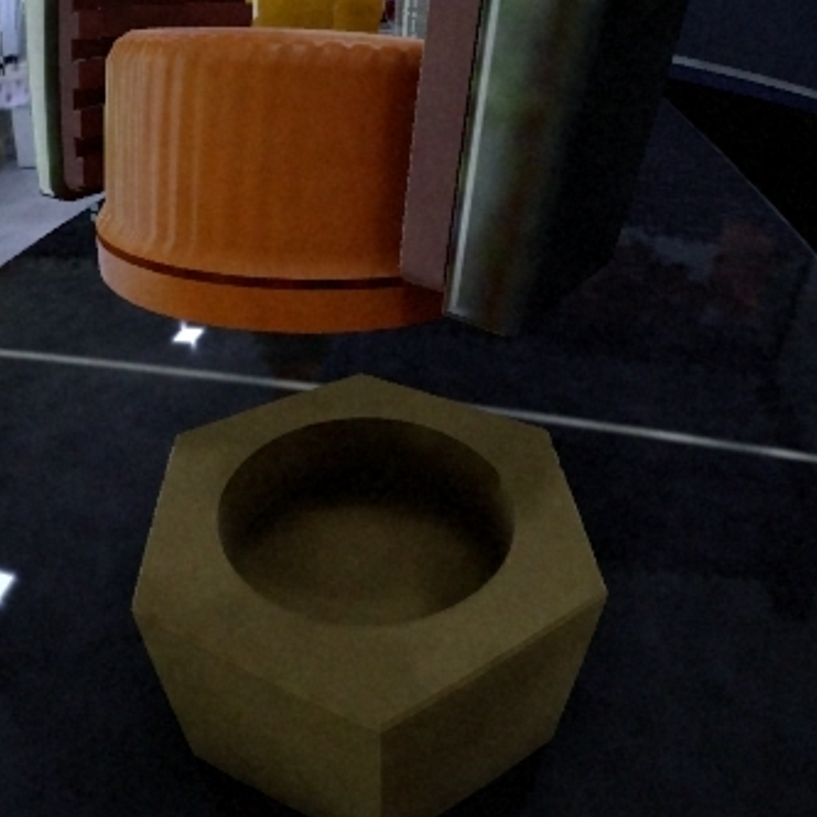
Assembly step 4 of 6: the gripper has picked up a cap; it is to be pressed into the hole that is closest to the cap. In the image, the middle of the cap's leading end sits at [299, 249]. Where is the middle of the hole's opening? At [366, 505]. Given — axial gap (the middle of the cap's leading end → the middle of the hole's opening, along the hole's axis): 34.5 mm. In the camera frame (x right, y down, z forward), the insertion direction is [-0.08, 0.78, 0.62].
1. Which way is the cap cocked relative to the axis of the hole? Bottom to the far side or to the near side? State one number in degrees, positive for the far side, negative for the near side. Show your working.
Bottom at [299, 249]
10 mm back along its center line: [308, 127]
If it were straight, that would be at [299, 128]
The difference has a component of 1.9 px to the far side
At about 2.81 px/mm, that's 1.9 / 2.81 = 0.7 mm
Its top leans asin(0.7 / 10) = 4° that way, so its bottom points to the near side
So: -4
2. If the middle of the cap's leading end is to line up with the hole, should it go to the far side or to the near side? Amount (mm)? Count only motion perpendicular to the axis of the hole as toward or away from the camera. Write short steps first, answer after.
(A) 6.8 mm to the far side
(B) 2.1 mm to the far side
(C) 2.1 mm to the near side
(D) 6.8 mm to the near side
Bottom at [299, 249], hole at [366, 505]
Gap along the axis ≈ 34.5 mm
Pushed straight in, it lands at [315, 549]
Its miss has a component of 42.2 px to the near side
Scale that way ≈ 6.21 px/mm
Offset = 42.2 / 6.21 = 6.8 mm
So: A
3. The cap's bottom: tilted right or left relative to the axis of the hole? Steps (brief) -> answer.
Bottom at [299, 249]
10 mm back along its center line: [308, 127]
If it were straight, that would be at [299, 128]
The difference has a component of 8.7 px right
At about 13.24 px/mm, that's 8.7 / 13.24 = 0.7 mm
Its top leans asin(0.7 / 10) = 4° that way, so its bottom points left
So: left
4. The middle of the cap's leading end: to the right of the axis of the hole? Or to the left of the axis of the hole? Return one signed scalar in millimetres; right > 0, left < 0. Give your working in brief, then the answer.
Bottom at [299, 249], hole at [366, 505]
Gap along the axis ≈ 34.5 mm
Pushed straight in, it lands at [315, 549]
Its miss has a component of 52.8 px left
Scale that way ≈ 8.8 px/mm
Offset = 52.8 / 8.8 = 6.0 mm
So: -6.0
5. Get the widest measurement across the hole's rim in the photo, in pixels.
298 px
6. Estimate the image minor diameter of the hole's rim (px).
207 px
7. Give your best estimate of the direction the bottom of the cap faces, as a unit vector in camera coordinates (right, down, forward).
[-0.14, 0.82, 0.56]
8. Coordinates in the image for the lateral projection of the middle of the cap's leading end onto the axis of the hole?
[370, 220]
